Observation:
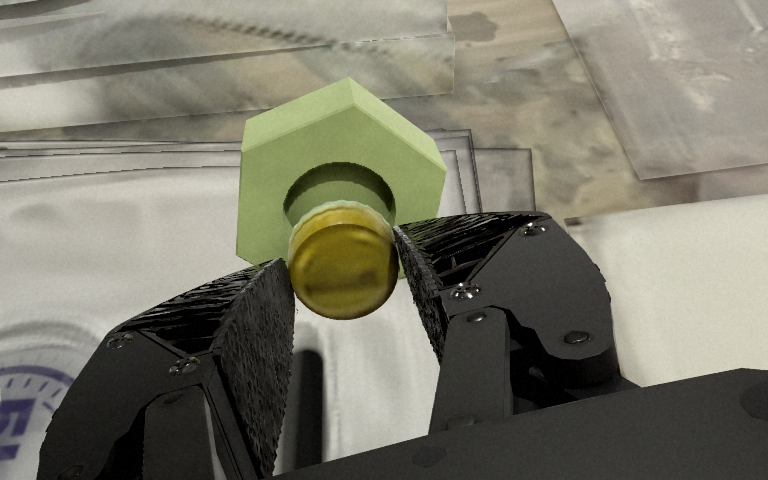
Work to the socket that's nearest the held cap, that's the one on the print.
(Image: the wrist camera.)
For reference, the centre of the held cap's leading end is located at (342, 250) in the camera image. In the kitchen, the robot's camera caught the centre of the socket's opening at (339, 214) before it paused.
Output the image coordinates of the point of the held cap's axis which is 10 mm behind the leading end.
(344, 267)
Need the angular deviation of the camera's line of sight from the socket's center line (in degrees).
28°
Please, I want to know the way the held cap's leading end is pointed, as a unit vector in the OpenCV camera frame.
[-0.10, -0.41, 0.91]
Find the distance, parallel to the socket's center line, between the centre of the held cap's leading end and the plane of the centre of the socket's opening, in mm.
17 mm
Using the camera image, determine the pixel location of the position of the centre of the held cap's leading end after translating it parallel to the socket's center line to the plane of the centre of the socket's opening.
(338, 219)
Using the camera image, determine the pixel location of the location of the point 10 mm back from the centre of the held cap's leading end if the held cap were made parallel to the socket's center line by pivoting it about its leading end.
(344, 270)
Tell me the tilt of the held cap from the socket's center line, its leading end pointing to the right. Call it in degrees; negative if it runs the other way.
0
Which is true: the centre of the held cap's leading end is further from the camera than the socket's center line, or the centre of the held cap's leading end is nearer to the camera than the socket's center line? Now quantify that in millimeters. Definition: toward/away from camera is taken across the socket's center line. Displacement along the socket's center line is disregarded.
Further, 2 mm
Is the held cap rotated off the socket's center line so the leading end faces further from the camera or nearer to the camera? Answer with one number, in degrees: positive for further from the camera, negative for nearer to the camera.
6
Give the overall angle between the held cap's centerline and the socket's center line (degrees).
6°
